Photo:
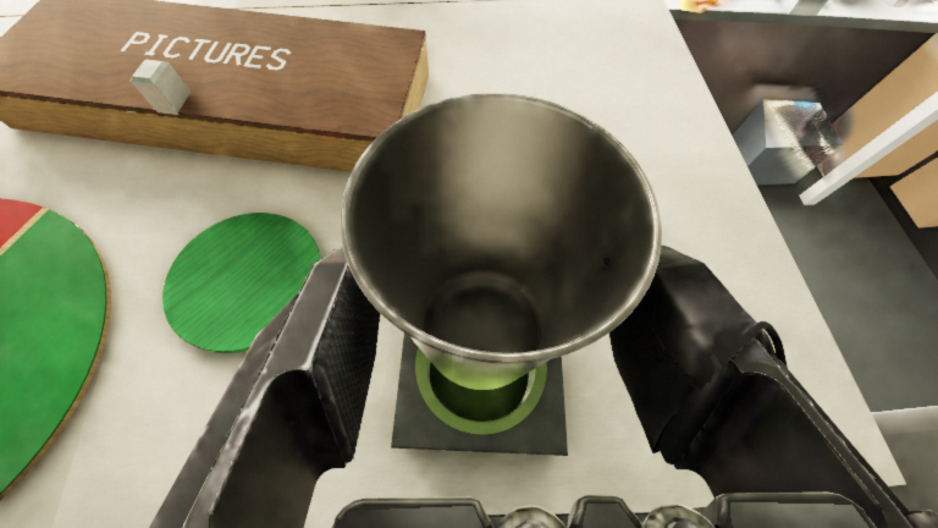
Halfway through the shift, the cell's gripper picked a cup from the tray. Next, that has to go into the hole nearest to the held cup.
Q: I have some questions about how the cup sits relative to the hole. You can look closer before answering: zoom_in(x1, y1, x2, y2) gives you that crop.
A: zoom_in(270, 90, 670, 490)
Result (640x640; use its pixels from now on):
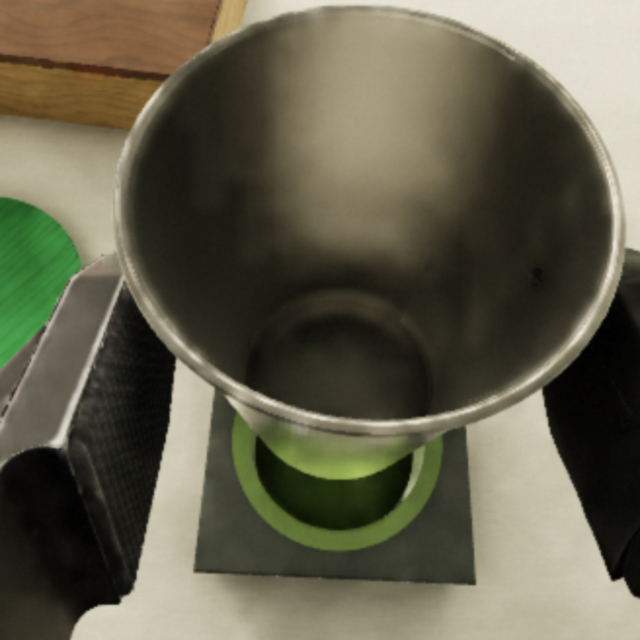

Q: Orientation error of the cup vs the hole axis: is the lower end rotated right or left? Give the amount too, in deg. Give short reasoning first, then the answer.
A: Lower end at [338, 383]
50 mm back along its center line: [351, 293]
If it were straight, that would be at [354, 297]
The difference has a component of 2.5 px left
At about 6.0 px/mm, that's 2.5 / 6.0 = 0.4 mm
Its upper end leans asin(0.4 / 50) = 0° that way
=> 0°

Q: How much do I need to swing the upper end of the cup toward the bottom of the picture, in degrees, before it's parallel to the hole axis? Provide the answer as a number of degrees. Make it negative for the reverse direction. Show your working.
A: Lower end at [338, 383]
50 mm back along its center line: [351, 293]
If it were straight, that would be at [354, 297]
The difference has a component of 3.9 px toward the top of the picture
At about 5.5 px/mm, that's 3.9 / 5.5 = 0.7 mm
Its upper end leans asin(0.7 / 50) = 1° that way, so its lower end points toward the bottom of the picture
=> +1

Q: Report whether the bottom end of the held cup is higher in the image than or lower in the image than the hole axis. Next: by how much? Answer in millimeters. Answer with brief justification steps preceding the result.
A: Lower end at [338, 383], hole at [337, 435]
Gap along the axis ≈ 32.2 mm
Pushed straight in, it lands at [332, 415]
Its miss has a component of 20.5 px toward the top of the picture
Scale that way ≈ 3.54 px/mm
Offset = 20.5 / 3.54 = 5.8 mm
=> 5.8 mm higher
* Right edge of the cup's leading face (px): [431, 383]
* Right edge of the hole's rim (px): [424, 436]
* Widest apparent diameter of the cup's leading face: 187 px
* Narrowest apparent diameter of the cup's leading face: 180 px
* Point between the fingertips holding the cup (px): [349, 258]
